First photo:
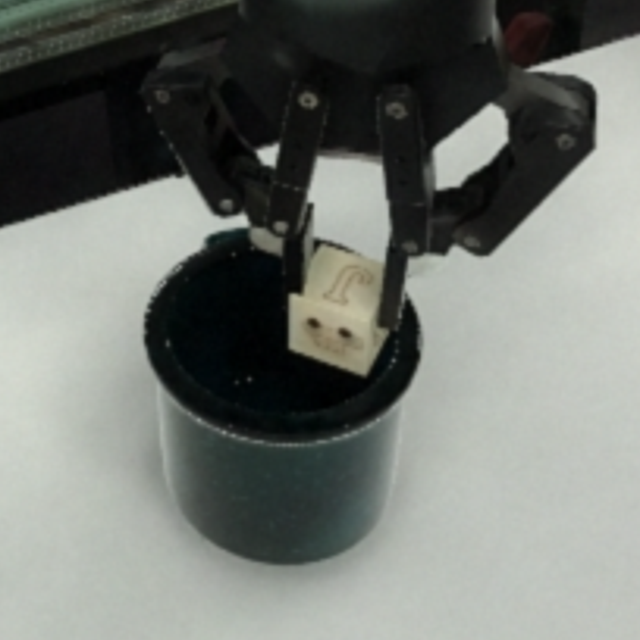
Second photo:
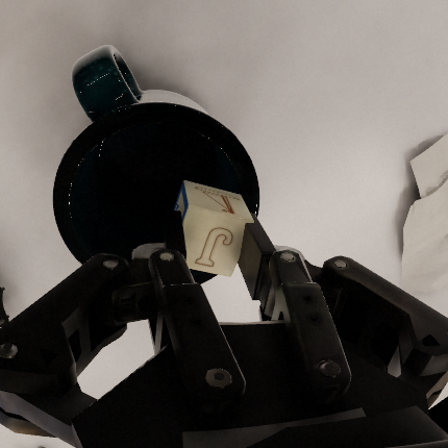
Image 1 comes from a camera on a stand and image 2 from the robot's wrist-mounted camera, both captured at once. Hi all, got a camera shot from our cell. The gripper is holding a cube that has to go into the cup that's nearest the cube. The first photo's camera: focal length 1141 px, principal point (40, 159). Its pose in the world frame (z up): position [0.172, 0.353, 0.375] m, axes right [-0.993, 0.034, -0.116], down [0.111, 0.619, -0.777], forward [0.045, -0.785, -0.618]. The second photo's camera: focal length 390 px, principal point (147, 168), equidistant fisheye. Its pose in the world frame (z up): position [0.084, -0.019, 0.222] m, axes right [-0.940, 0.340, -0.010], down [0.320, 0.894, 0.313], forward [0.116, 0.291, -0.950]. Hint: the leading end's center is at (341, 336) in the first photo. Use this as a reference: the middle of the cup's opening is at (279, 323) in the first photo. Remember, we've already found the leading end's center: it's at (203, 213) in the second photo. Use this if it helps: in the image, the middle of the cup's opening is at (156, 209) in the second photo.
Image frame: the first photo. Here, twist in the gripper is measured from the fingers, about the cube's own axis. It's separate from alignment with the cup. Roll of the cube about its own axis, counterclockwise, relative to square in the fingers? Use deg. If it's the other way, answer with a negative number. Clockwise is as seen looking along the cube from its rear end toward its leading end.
-13
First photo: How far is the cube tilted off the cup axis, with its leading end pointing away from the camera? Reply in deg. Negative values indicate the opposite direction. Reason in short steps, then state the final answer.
If it were straight, the cube would be seen about 43° from end-on
It's seen about 42° from end-on
Its rear end leans 43 - 42 = 1° closer to the camera, so its leading end points farther from the camera
Answer: +1
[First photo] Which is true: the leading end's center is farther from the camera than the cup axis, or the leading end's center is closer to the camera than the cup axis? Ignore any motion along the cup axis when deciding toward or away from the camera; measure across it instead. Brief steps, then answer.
The first photo: leading end at (341, 336), cup at (279, 323)
The second photo: leading end at (203, 213), cup at (156, 209)
Let g be the gap along the axis, d the offset away from the first photo's camera, and s the offset to the right in the first photo
s ≈ 22.6 mm
In the first photo it looks -3.5 mm out along the axis: 0.68 g + 0.73 d - 0.03 s = -3.5
In the second photo it looks 2.9 mm out along the axis: 0.41 g - 0.91 d - 0.06 s = 2.9
Solving: g = 0.6 mm, d = -4.4 mm
Answer: Closer
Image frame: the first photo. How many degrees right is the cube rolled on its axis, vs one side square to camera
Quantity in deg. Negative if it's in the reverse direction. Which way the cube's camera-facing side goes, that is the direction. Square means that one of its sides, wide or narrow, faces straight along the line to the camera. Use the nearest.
-19
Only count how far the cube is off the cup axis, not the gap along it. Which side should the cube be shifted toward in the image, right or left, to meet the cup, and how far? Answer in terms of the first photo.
Left, 22.6 mm
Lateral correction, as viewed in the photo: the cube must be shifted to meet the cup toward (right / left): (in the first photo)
Left
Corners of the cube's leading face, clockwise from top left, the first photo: (318, 297), (394, 323), (365, 377), (287, 349)
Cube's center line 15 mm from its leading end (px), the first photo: (342, 308)
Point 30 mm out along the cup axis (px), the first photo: (280, 267)
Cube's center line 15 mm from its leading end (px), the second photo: (207, 227)
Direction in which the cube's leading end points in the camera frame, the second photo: [0.02, -0.32, 0.95]
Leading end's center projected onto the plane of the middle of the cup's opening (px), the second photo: (203, 213)
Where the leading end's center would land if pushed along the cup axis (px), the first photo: (341, 337)
